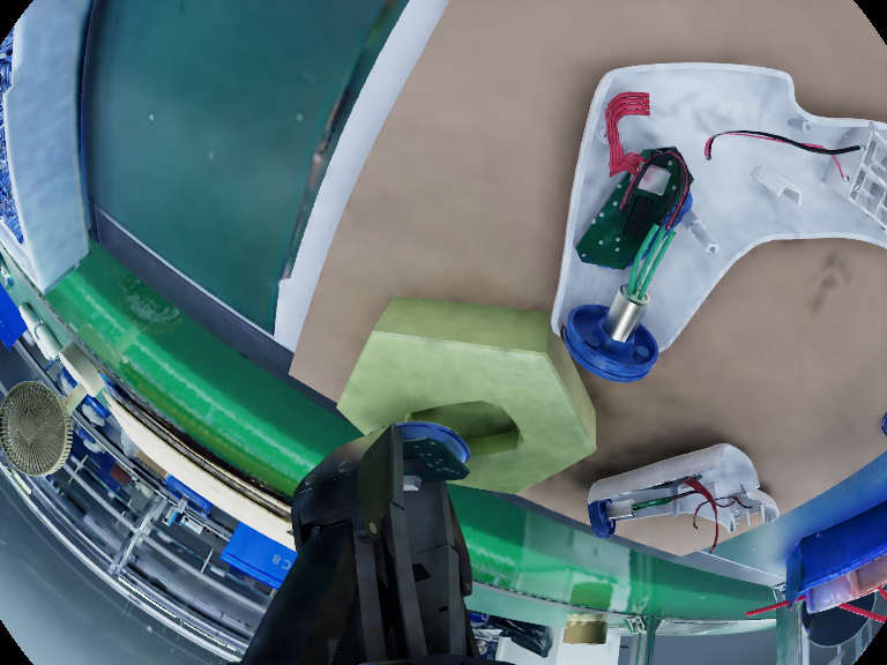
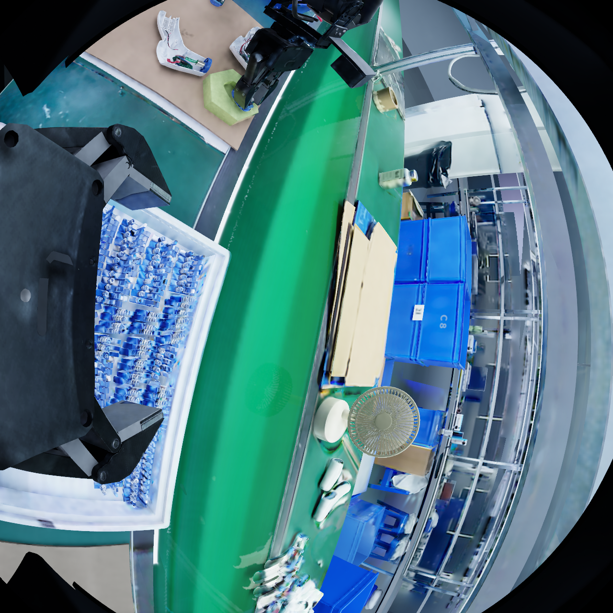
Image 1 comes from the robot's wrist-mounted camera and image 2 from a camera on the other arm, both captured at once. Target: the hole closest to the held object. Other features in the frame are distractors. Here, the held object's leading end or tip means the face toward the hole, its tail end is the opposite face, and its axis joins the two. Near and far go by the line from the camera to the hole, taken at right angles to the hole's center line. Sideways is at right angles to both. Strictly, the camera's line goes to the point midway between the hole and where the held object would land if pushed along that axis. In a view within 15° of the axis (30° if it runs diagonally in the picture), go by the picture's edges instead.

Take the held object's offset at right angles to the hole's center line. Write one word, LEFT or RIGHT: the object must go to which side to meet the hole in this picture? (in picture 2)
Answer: LEFT

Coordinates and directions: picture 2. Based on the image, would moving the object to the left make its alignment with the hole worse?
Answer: No

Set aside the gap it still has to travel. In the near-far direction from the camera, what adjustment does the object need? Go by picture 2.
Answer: Move it farther from the camera.

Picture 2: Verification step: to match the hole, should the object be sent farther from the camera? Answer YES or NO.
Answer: YES

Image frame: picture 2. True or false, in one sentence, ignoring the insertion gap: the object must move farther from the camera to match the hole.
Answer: True, it must move farther from the camera.
